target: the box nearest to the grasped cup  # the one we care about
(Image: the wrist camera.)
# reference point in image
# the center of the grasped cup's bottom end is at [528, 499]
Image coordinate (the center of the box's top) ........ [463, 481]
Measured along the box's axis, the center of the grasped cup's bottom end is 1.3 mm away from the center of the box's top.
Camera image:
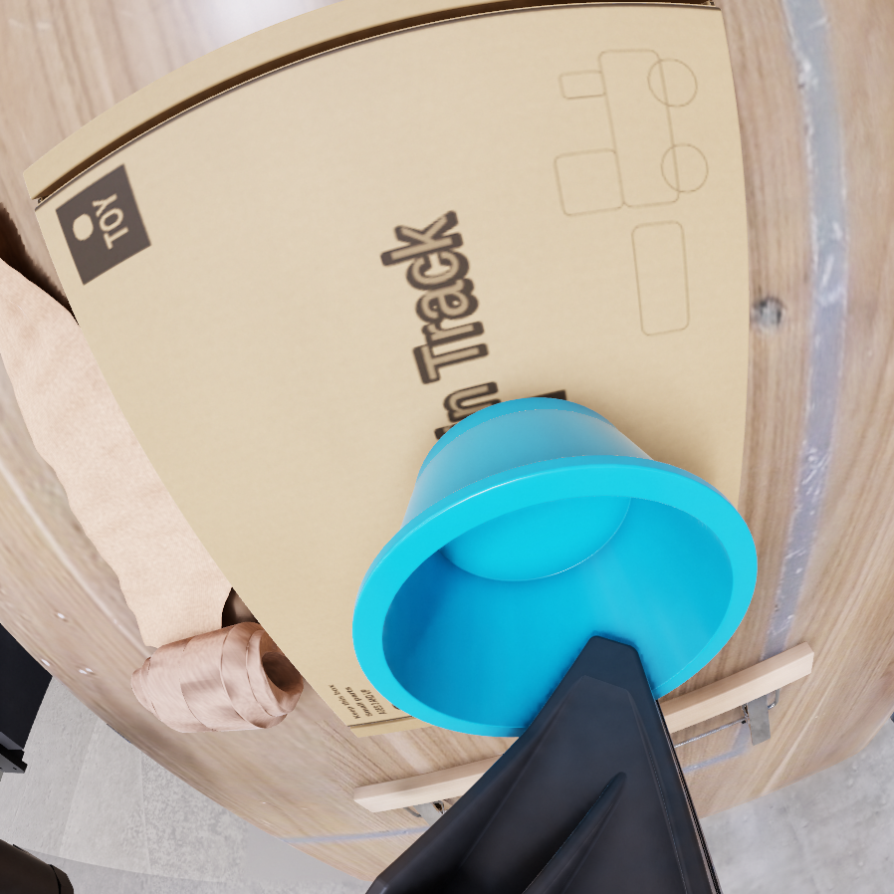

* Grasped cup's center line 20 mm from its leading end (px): [543, 556]
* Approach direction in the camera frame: [-0.14, -0.60, 0.79]
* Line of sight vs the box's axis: 34°
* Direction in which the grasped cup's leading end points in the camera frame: [-0.14, -0.62, 0.78]
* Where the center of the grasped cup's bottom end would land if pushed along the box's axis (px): [527, 496]
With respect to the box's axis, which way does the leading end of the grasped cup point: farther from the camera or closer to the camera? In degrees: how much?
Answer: 1° closer
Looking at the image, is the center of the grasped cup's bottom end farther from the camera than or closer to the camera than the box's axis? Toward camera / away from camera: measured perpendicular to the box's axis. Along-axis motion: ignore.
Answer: Farther
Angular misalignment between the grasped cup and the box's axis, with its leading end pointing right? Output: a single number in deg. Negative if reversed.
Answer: 0
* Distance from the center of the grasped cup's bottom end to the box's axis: 16 mm
